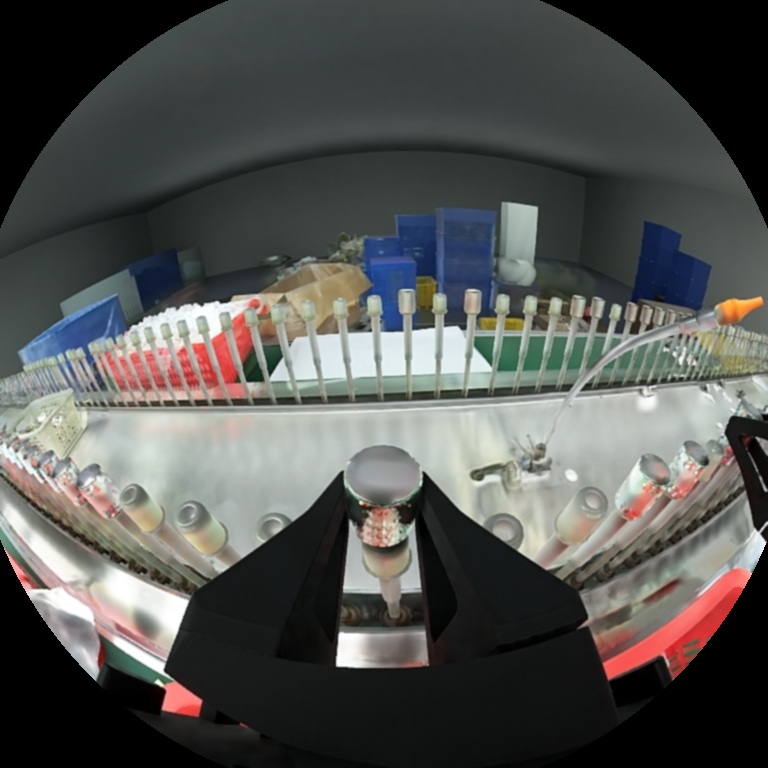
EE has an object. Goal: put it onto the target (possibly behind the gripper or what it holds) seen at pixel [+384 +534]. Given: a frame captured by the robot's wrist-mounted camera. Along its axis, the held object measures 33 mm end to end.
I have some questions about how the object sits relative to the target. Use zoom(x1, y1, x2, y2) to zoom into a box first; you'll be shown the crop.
zoom(310, 440, 460, 590)
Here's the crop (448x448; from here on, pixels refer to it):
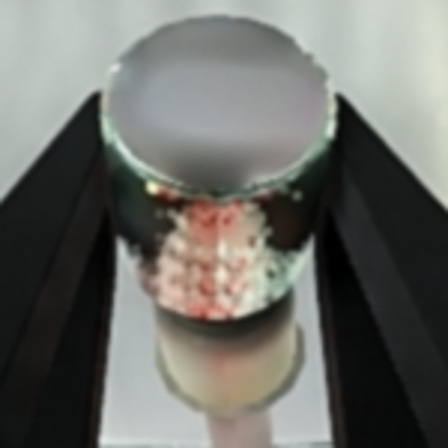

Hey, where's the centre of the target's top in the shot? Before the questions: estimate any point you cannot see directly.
[221, 282]

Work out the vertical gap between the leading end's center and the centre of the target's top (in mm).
5.6

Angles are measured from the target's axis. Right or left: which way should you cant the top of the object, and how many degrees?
Left, 4 degrees

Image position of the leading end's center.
[214, 234]

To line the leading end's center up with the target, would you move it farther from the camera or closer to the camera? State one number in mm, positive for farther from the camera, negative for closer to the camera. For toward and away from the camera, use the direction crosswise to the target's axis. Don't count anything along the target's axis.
-4.8

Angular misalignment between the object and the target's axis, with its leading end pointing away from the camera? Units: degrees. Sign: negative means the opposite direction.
1

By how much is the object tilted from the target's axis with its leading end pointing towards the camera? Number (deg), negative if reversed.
-1

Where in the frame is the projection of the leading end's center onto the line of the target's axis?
[219, 265]

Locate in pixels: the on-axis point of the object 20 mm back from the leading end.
[217, 157]
